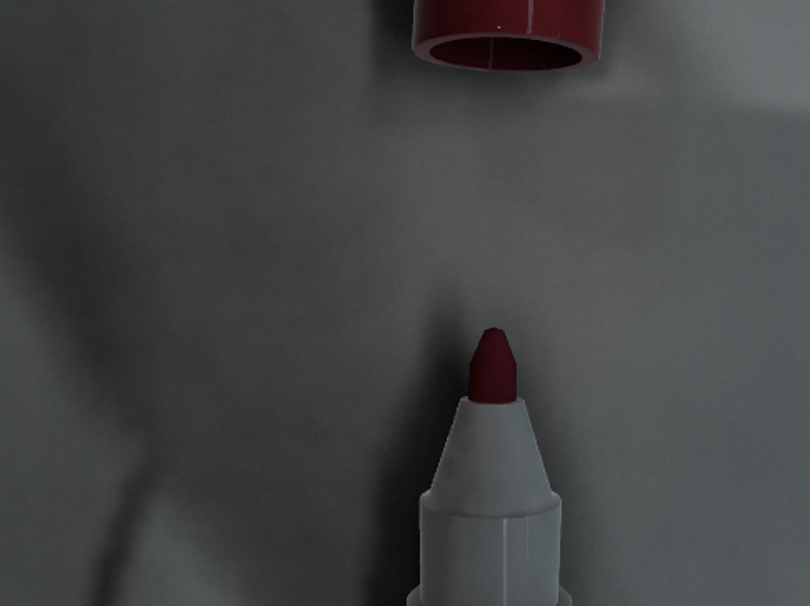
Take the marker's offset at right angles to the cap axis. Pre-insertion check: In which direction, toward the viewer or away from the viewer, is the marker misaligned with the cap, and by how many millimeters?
Toward the viewer, 1.8 mm
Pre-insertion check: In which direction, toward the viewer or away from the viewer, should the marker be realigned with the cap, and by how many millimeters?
Away from the viewer, 1.8 mm
